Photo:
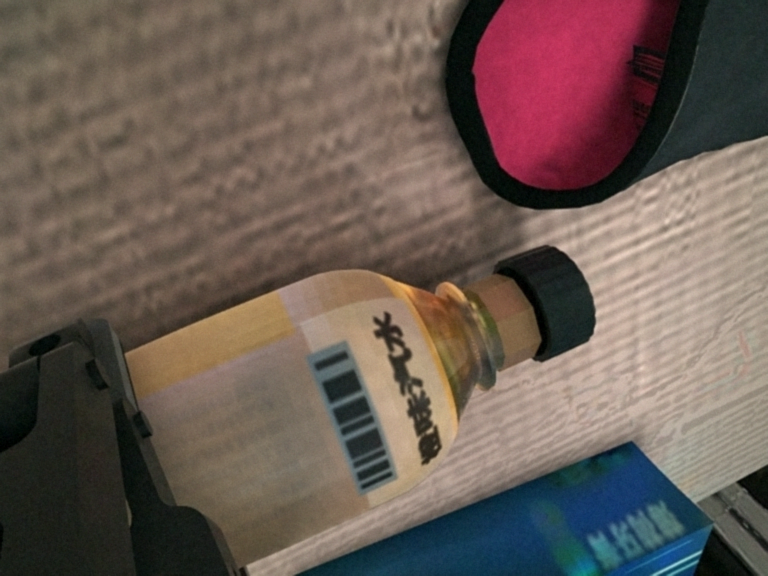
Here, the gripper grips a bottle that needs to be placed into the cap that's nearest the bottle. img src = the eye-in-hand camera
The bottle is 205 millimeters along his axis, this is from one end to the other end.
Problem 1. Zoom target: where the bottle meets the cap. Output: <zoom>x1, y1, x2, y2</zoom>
<zoom>200, 180, 580, 560</zoom>
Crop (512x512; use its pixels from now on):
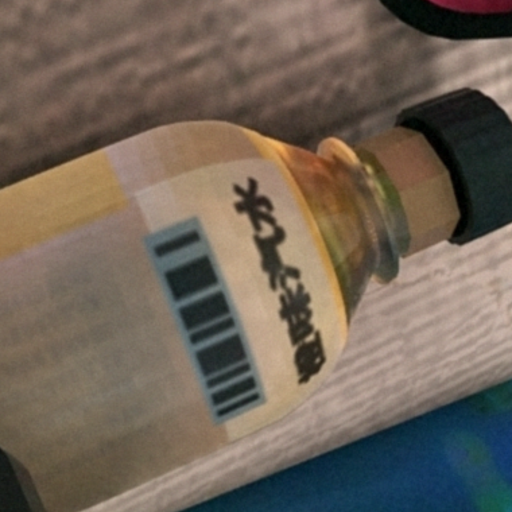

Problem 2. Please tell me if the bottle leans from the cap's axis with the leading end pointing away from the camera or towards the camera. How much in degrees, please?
1° away

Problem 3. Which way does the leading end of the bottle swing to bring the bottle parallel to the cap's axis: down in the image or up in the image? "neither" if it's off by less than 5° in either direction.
neither

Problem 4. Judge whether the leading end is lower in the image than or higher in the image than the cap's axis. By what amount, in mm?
0.4 mm lower

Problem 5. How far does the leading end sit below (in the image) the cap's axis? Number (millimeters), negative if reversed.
+0.4

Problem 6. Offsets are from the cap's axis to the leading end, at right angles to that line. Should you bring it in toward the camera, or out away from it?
In toward the camera

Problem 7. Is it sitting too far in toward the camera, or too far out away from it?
Too far out away from it
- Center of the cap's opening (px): (430, 176)
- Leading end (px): (424, 181)
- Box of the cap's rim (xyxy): [398, 116, 467, 237]
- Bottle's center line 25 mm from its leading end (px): (321, 225)
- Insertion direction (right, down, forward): [0.92, -0.35, 0.19]

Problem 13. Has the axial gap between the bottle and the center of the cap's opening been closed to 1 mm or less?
Yes
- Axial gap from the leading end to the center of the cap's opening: 0.8 mm
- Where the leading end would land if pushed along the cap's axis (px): (427, 180)
